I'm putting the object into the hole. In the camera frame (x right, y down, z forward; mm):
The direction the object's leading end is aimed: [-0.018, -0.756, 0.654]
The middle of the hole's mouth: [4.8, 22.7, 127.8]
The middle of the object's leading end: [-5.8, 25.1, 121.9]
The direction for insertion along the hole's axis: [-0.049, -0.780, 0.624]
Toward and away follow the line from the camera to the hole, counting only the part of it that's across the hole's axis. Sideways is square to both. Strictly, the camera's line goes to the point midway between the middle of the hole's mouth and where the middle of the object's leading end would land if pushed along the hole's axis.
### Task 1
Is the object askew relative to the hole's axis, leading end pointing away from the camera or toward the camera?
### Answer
Away
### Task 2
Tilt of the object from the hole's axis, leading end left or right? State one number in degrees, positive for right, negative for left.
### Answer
1.8
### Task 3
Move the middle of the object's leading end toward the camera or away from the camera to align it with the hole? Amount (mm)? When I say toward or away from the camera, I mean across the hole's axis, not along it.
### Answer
Away, 3.3 mm
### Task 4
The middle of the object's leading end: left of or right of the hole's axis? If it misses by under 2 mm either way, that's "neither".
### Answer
Left
